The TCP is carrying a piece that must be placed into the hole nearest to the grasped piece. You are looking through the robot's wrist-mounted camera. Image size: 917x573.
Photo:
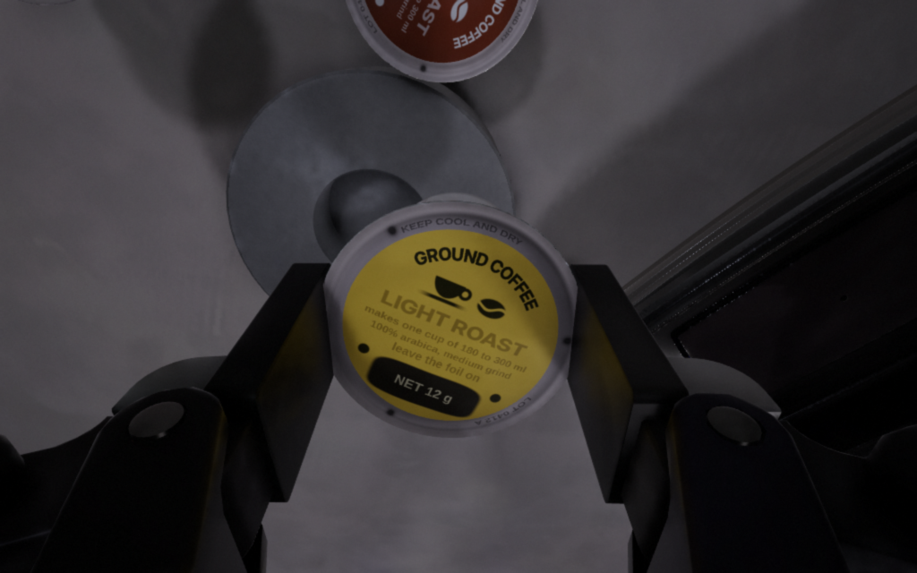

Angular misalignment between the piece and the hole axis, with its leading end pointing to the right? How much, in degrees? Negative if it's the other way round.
+2

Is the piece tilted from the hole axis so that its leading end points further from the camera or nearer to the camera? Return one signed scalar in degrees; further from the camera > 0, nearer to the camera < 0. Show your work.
If it were straight, the piece would be seen about 24° from end-on
It's seen about 19° from end-on
Its back end leans 24 - 19 = 5° nearer to the camera, so its leading end points further from the camera
Answer: +5

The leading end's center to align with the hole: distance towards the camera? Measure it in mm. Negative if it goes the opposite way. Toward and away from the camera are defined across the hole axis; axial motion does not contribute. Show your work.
Leading end at [455, 257], hole at [372, 228]
Gap along the axis ≈ 29.8 mm
Pushed straight in, it lands at [455, 221]
Its miss has a component of 27.9 px nearer to the camera
Scale that way ≈ 2.74 px/mm
Offset = 27.9 / 2.74 = 10.2 mm
Answer: -10.2

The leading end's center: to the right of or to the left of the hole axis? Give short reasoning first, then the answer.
Leading end at [455, 257], hole at [372, 228]
Gap along the axis ≈ 29.8 mm
Pushed straight in, it lands at [455, 221]
Its miss has a component of 78.5 px to the right
Scale that way ≈ 2.94 px/mm
Offset = 78.5 / 2.94 = 26.7 mm
Answer: Right
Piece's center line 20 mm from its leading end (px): [453, 284]
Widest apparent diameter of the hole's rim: 121 px
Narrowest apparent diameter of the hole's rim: 109 px
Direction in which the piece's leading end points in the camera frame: [0.01, -0.39, 0.92]
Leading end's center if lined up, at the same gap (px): [355, 265]
